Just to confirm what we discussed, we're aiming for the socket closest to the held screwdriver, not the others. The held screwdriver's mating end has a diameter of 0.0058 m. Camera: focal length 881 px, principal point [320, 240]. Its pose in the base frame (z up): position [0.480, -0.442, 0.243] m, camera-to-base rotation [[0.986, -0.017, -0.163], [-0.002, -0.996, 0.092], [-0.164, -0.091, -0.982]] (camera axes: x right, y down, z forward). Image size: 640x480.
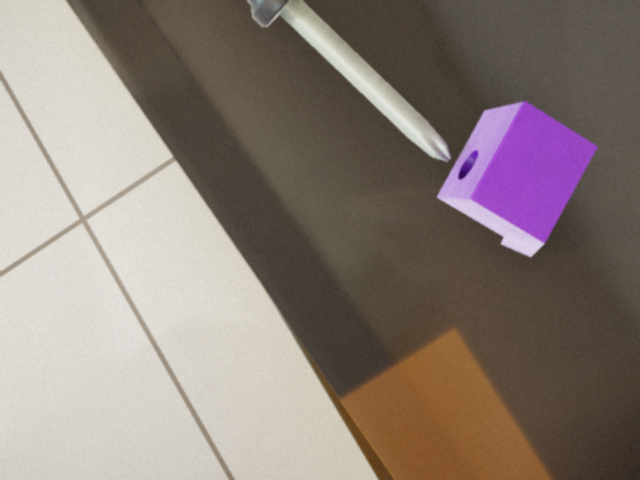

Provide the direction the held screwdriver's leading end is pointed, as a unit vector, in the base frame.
[0.68, -0.64, -0.35]
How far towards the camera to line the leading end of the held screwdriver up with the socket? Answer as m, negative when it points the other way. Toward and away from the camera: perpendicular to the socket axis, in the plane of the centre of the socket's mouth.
0.009
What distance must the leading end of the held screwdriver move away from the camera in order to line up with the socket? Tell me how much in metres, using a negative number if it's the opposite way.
-0.009
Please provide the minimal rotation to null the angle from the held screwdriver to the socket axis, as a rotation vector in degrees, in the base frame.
[4, -2, 12]
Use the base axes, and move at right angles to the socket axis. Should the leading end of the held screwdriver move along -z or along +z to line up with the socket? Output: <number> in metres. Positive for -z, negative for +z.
-0.008
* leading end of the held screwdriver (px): [448, 159]
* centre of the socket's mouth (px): [468, 164]
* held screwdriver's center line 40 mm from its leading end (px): [326, 41]
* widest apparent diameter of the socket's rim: 34 px
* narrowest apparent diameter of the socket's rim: 10 px
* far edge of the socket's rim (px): [464, 162]
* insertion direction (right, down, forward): [0.86, 0.48, 0.18]
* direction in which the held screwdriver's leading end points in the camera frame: [0.73, 0.66, 0.17]
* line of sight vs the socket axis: 73.7°
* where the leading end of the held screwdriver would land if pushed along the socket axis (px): [456, 164]
